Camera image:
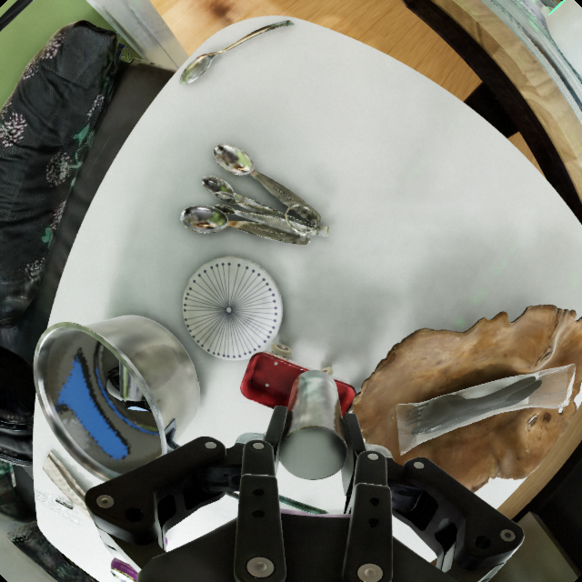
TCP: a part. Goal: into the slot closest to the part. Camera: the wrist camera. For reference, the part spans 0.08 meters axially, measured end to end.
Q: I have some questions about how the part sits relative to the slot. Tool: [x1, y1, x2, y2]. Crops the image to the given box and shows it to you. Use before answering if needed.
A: [190, 220, 460, 490]
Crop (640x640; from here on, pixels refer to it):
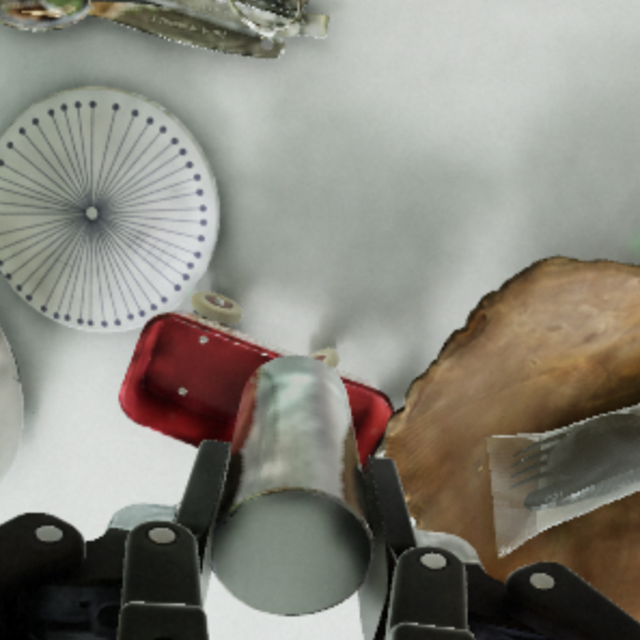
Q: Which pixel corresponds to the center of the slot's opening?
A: (254, 411)
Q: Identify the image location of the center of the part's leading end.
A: (294, 404)
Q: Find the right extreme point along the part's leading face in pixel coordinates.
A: (347, 407)
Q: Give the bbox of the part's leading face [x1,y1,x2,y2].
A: [241, 354, 347, 450]
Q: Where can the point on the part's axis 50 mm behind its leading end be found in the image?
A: (293, 483)
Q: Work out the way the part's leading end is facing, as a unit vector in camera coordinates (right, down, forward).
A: [0.08, -0.04, 1.00]
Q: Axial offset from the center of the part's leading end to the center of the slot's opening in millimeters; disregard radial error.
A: 37.7 mm
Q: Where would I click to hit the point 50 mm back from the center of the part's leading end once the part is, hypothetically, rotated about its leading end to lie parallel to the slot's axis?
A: (292, 492)
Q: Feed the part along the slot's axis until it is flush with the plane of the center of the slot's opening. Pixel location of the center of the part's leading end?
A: (295, 359)
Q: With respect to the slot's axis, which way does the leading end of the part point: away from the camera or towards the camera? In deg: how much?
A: away, 3 degrees
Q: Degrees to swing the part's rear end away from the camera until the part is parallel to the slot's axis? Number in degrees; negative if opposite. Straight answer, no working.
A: 3
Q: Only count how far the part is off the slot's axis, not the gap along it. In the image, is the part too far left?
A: No
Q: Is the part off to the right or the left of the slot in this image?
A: The right
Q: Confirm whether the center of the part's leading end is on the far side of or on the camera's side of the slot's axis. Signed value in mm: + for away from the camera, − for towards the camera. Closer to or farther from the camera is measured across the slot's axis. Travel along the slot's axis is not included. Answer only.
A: -22.0
